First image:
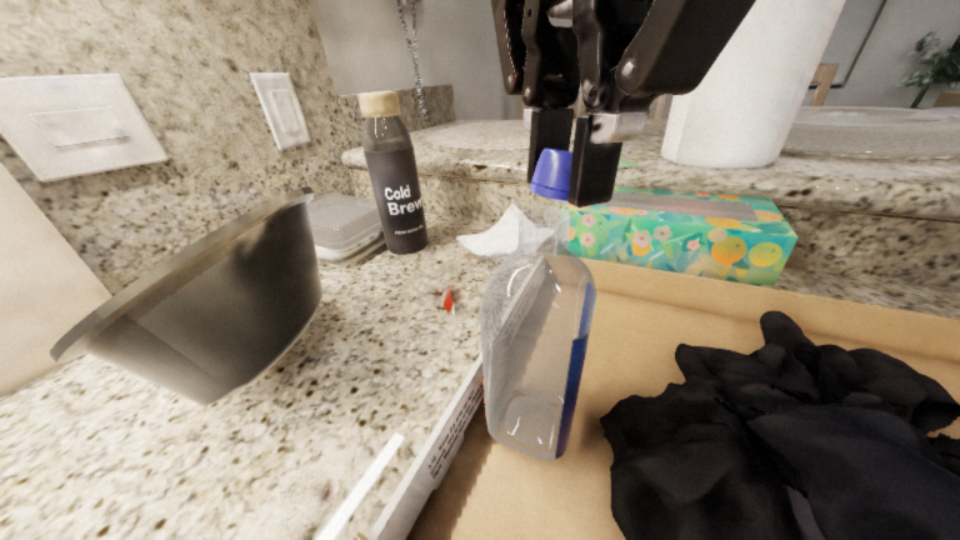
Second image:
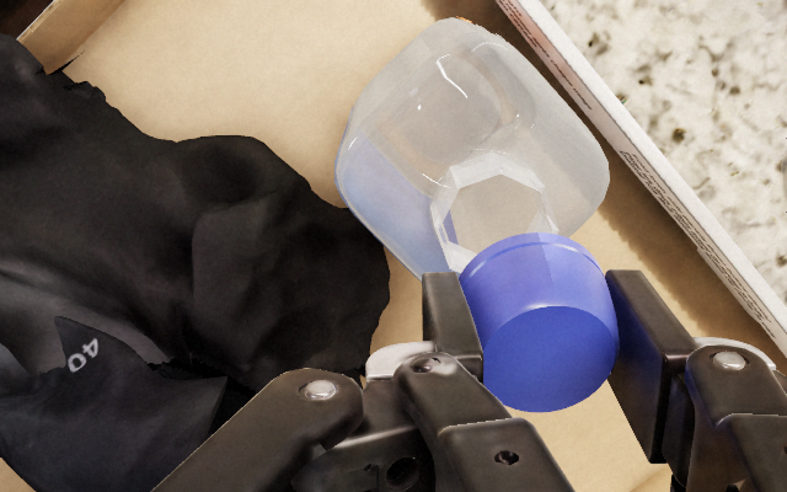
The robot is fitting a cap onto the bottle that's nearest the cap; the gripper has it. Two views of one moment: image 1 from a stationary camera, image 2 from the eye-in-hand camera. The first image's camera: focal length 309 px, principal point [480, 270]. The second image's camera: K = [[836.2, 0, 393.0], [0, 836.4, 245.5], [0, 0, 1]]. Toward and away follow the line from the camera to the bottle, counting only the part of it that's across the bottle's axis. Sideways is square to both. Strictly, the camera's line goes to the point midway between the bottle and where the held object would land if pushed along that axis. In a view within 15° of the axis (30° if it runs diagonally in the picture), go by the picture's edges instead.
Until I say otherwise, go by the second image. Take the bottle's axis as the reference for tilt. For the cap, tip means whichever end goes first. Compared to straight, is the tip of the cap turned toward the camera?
Yes
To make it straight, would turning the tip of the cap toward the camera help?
No
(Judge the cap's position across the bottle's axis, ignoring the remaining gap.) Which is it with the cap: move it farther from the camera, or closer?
Move it closer to the camera, 14.6 mm.
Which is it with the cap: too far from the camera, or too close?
Too far from the camera, 14.6 mm.
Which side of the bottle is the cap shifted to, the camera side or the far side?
The far side, 14.6 mm.
